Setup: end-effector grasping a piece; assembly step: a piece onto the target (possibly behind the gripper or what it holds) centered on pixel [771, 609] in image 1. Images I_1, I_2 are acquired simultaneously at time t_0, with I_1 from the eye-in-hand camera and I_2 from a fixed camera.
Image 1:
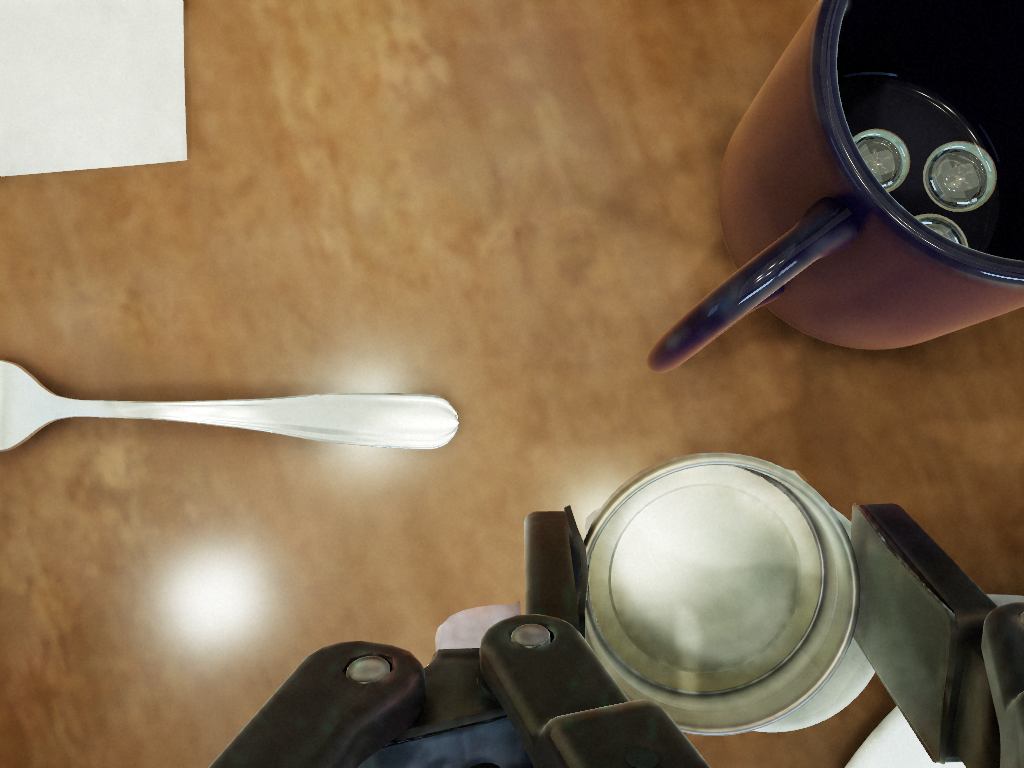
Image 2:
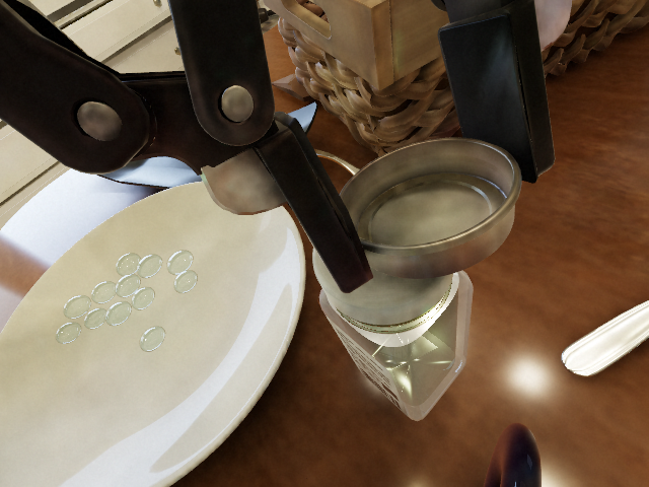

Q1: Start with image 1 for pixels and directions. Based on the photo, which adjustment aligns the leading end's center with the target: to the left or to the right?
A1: right

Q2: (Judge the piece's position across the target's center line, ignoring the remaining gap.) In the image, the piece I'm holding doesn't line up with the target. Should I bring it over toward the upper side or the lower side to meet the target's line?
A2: lower

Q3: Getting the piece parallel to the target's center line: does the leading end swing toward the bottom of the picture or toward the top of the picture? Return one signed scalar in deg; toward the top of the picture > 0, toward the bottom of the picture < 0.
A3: -11

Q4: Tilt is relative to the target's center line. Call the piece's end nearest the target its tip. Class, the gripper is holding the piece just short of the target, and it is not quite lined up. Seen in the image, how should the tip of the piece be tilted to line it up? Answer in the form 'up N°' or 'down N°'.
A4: down 11°
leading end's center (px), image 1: (703, 576)
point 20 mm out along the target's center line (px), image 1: (804, 625)
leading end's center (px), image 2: (426, 220)
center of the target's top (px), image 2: (378, 242)
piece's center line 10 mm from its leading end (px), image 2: (419, 190)
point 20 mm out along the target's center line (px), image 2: (365, 193)
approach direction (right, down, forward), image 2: [0.28, 0.60, 0.75]
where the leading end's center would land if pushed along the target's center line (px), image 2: (427, 234)
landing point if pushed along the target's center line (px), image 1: (696, 573)
